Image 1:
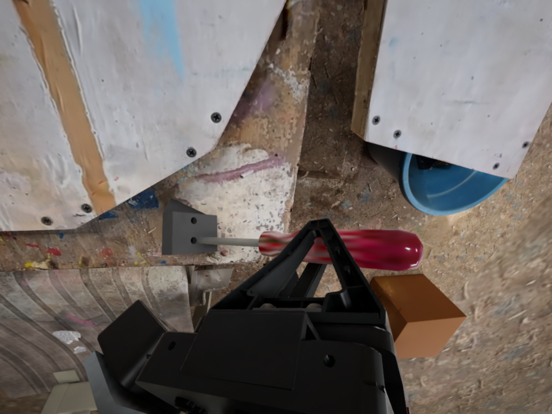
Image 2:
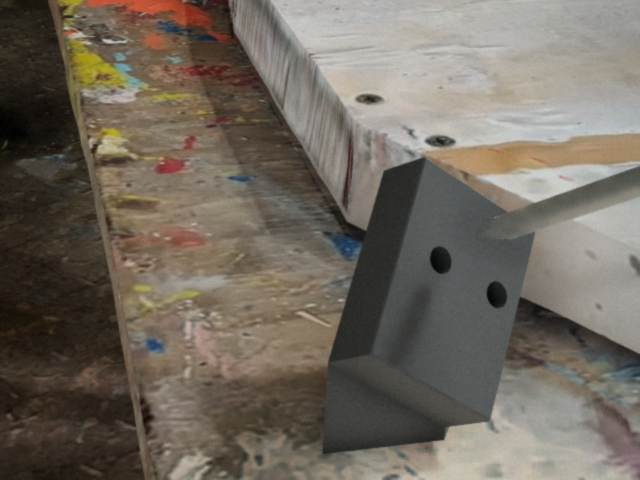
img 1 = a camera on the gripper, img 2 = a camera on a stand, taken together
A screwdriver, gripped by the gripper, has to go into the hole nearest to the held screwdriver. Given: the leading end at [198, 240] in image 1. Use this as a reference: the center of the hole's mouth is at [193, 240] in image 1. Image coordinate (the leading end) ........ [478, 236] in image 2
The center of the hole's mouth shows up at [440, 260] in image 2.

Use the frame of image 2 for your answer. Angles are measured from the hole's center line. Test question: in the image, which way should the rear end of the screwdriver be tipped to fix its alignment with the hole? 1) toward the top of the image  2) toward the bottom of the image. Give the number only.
2

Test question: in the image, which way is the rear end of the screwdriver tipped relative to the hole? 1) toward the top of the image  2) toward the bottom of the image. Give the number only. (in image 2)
1

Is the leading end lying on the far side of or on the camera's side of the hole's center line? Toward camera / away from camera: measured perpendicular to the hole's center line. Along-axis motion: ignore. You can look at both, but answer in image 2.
Far side

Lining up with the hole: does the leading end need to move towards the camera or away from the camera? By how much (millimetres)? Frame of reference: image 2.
Towards, 2 mm

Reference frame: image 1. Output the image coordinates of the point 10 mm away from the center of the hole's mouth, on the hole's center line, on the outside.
[200, 239]

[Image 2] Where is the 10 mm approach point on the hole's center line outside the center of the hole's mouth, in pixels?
[469, 252]

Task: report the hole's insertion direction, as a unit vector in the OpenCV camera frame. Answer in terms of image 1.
[-0.83, 0.12, 0.54]

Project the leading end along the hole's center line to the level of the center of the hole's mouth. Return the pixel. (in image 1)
[190, 240]

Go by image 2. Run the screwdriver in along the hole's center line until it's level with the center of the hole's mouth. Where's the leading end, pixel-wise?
[444, 245]

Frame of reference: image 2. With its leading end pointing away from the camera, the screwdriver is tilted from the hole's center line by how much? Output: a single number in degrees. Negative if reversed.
+4

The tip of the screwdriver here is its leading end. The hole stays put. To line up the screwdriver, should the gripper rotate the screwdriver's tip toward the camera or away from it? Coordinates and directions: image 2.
Rotate the tip 4° toward the camera.

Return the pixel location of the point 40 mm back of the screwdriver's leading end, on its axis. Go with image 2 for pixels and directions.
[598, 195]

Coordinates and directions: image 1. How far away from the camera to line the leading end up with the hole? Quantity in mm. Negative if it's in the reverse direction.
+4

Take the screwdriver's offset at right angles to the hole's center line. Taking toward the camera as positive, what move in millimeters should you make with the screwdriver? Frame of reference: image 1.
-4 mm
